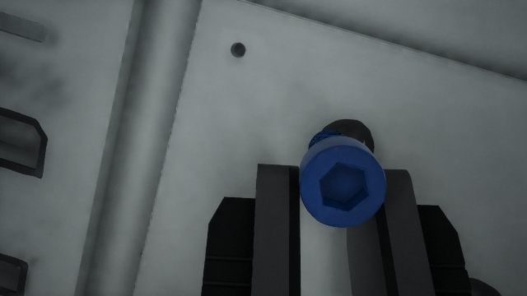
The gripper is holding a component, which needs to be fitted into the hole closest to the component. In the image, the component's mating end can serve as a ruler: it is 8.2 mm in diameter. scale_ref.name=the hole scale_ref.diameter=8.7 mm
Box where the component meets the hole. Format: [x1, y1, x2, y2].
[230, 40, 390, 200]
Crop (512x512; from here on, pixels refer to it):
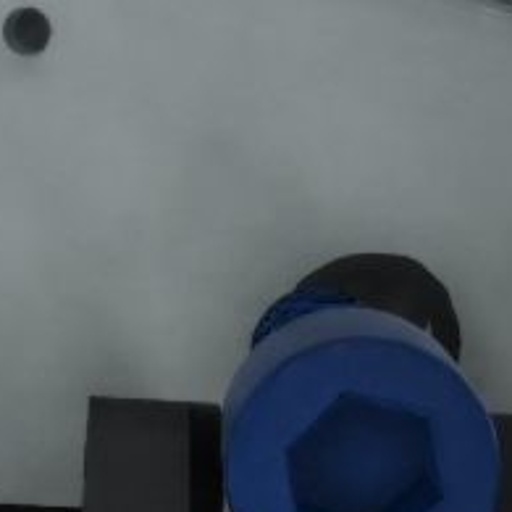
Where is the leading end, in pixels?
(316, 351)
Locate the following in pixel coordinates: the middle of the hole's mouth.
(369, 342)
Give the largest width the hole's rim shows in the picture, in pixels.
128 px
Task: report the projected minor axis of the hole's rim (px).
121 px
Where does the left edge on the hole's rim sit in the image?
(305, 340)
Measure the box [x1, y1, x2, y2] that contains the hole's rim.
[306, 281, 432, 402]
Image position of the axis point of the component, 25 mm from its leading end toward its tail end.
(348, 452)
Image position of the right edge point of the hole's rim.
(433, 344)
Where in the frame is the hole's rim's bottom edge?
(366, 403)
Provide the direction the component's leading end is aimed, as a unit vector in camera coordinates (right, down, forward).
[0.05, -0.19, 0.98]
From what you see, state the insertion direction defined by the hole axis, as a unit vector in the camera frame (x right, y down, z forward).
[0.15, -0.23, 0.96]
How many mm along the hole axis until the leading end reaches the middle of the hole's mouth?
Can't tell exactly when looking along the axis: roughly 12 to 26 mm. A look from the side would settle it.
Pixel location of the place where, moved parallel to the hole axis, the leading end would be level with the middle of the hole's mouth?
(323, 299)
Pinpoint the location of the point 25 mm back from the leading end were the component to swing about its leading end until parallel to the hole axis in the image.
(298, 472)
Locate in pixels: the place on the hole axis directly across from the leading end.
(367, 399)
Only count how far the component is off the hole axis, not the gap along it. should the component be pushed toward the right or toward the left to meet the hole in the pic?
toward the right
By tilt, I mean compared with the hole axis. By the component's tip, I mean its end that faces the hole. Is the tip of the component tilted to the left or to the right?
The tip is tilted to the left.
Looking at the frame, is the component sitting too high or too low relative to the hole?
Too high
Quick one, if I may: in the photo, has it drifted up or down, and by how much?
Up, 3.0 mm
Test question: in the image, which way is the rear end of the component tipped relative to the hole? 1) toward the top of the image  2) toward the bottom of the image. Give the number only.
1
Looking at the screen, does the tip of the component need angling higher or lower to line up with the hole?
Higher
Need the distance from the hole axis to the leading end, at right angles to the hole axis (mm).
4.4 mm
